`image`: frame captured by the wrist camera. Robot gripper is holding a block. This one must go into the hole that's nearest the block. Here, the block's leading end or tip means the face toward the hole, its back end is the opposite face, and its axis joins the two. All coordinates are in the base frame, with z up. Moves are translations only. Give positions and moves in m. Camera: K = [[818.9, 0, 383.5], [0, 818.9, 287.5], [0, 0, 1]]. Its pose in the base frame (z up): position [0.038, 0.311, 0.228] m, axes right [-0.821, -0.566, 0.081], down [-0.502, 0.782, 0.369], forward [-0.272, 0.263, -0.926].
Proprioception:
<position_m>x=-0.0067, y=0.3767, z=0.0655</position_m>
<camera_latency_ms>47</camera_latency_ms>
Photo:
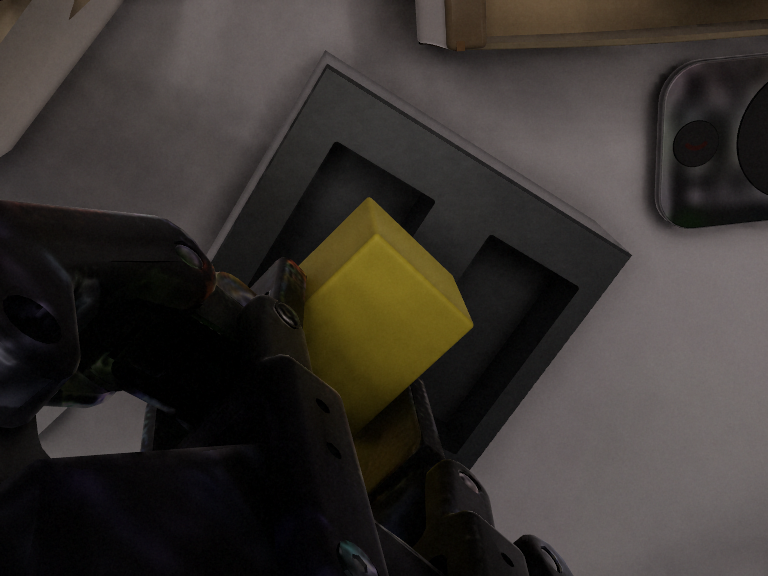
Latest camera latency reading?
47 ms

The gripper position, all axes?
x=-0.0067, y=0.3767, z=0.0655

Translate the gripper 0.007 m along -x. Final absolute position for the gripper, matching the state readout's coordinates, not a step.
x=-0.0137, y=0.3767, z=0.0655
